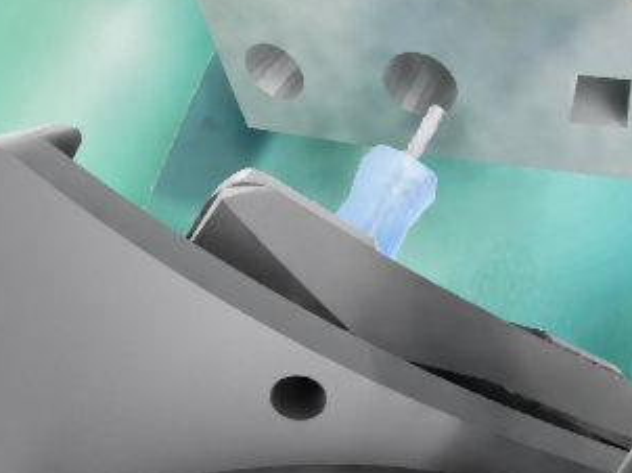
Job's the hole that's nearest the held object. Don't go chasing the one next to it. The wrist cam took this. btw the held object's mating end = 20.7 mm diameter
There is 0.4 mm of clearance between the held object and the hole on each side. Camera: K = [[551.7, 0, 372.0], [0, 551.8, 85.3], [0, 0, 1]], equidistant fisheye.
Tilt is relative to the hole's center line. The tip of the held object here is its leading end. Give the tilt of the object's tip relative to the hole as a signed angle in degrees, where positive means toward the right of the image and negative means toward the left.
+2°

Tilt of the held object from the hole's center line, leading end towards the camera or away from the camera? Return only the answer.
towards
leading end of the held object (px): (438, 108)
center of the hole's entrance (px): (419, 85)
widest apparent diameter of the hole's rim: 79 px
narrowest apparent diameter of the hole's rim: 58 px
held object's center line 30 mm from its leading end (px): (379, 210)
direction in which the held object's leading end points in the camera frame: [0.50, -0.83, 0.25]
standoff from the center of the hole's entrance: 6 mm
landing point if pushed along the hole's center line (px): (445, 93)
